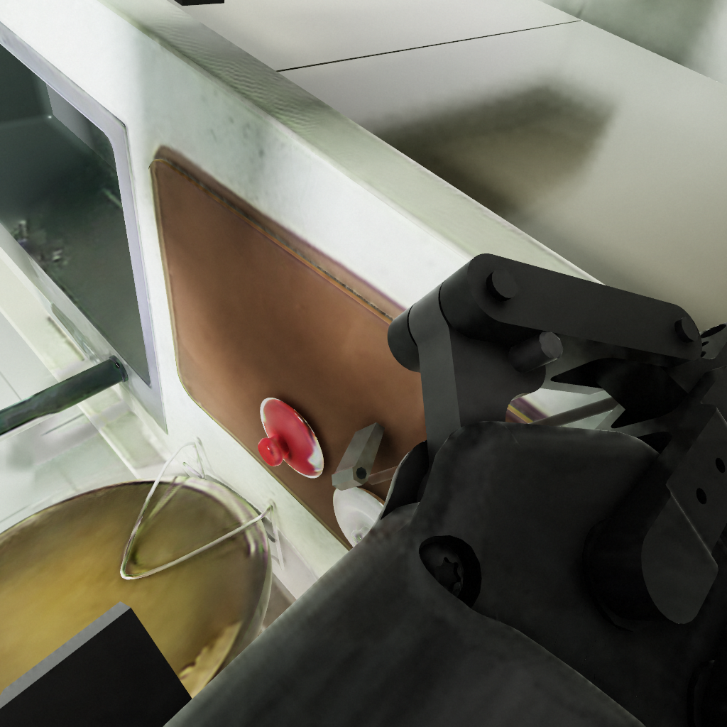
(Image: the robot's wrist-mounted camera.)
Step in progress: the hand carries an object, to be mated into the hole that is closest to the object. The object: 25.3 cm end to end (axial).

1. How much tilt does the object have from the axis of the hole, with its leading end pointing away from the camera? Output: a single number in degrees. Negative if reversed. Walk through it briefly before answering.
If it were straight, the object would be seen about 31° from end-on
It's seen about 31° from end-on
Its rear end leans 31 - 31 = 0°
Answer: 0
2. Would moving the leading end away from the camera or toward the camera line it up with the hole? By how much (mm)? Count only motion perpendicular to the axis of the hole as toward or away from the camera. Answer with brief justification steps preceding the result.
Leading end at (370, 480), hole at (361, 473)
Gap along the axis ≈ 16.8 mm
Pushed straight in, it lands at (357, 483)
Its miss has a component of 6.7 px toward the camera
Scale that way ≈ 1.37 px/mm
Offset = 6.7 / 1.37 = 4.9 mm
Answer: 4.9 mm away
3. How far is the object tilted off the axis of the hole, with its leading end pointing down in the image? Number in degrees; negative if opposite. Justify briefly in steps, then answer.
Leading end at (370, 480)
50 mm back along its center line: (416, 465)
If it were straight, that would be at (417, 466)
The difference has a component of 1.3 px up in the image
At about 1.94 px/mm, that's 1.3 / 1.94 = 0.7 mm
Its rear end leans asin(0.7 / 50) = 1° that way, so its leading end points down in the image
Answer: +1
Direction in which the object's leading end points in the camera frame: [-0.48, 0.34, 0.81]
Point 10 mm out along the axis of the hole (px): (369, 470)
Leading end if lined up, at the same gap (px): (374, 469)
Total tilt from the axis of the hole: 1 degree
